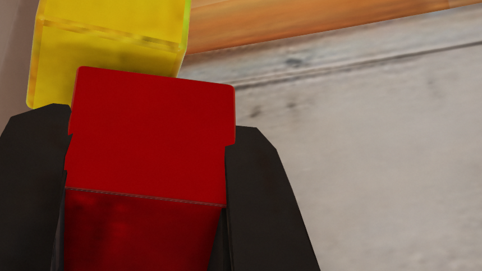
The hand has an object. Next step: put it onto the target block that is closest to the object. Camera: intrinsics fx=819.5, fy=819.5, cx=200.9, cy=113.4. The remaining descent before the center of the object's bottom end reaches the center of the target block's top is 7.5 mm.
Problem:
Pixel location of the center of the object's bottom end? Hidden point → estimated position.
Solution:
(148, 125)
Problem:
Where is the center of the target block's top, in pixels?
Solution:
(101, 82)
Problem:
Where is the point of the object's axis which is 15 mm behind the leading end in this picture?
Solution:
(143, 184)
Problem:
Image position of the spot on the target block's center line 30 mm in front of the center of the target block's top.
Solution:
(78, 212)
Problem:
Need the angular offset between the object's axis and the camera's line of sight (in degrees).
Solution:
47.0
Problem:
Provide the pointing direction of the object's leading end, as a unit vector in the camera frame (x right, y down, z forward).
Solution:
[0.01, -0.72, 0.69]
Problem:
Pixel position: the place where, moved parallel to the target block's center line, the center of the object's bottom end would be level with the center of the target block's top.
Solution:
(152, 95)
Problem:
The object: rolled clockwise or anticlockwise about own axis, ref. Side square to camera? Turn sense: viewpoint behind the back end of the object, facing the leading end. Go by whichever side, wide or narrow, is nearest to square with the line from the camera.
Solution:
clockwise
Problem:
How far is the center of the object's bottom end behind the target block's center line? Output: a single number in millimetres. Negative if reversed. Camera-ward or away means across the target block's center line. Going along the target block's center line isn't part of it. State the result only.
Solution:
2
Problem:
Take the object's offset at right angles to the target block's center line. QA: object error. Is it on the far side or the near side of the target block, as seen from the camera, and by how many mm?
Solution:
Far side, 2 mm
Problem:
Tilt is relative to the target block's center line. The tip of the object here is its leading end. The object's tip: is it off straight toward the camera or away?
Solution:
Away, by 7.3°.
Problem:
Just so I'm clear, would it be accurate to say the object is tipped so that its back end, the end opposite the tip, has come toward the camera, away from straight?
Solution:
Yes
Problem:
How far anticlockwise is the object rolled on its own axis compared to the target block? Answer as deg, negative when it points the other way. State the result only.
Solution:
4.6
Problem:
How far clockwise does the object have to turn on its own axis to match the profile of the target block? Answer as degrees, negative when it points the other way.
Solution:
4.6
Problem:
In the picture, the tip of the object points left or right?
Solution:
left
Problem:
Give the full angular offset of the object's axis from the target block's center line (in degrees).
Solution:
7.5
